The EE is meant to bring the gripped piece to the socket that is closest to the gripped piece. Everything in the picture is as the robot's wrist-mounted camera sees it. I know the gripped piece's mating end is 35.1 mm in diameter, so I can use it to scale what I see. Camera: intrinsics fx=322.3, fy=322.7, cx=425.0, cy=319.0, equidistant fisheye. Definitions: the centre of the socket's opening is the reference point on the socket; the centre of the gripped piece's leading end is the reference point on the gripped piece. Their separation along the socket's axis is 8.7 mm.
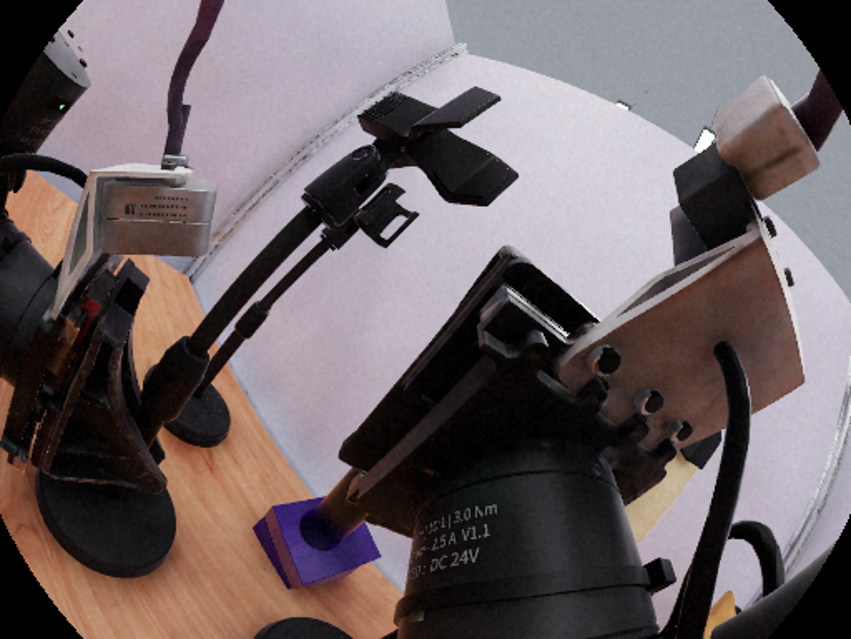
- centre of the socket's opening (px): (321, 529)
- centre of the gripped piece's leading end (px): (331, 521)
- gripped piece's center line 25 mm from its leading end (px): (344, 509)
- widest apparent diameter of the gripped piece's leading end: 42 px
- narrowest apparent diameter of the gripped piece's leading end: 32 px
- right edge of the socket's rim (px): (342, 535)
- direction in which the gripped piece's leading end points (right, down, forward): [-0.57, 0.76, 0.31]
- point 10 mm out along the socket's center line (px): (325, 526)
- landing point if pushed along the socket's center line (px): (328, 523)
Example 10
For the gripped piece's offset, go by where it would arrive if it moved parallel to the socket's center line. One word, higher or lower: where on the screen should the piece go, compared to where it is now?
lower
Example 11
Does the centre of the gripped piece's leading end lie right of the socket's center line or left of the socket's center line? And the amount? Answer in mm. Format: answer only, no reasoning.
right, 5.0 mm
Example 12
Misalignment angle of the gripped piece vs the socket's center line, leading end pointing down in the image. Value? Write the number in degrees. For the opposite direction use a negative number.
+9
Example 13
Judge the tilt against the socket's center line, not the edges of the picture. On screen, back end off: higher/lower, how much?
Higher, 9°
